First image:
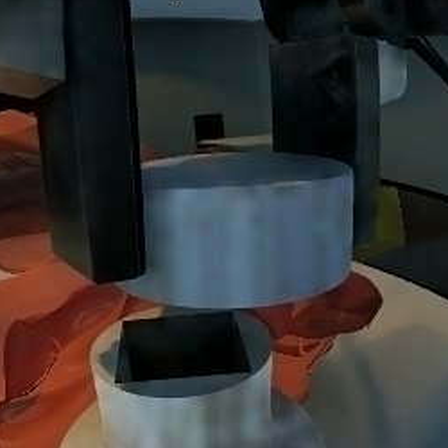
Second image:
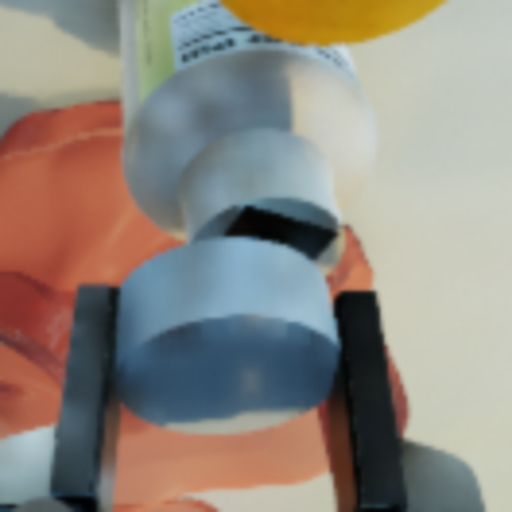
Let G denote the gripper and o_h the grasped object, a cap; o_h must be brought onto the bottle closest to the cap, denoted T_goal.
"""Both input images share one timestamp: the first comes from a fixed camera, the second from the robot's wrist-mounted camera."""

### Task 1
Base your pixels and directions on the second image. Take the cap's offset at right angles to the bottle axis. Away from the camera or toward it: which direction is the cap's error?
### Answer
Toward the camera.
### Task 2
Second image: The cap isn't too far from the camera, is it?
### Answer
No, it isn't.
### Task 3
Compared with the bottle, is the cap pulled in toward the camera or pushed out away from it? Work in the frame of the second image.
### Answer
Pulled in
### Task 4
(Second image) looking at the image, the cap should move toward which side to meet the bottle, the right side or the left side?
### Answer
the right side
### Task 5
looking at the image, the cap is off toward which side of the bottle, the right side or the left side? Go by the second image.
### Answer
the left side
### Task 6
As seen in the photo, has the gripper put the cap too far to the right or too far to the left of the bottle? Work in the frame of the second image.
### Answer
It has put it too far to the left.
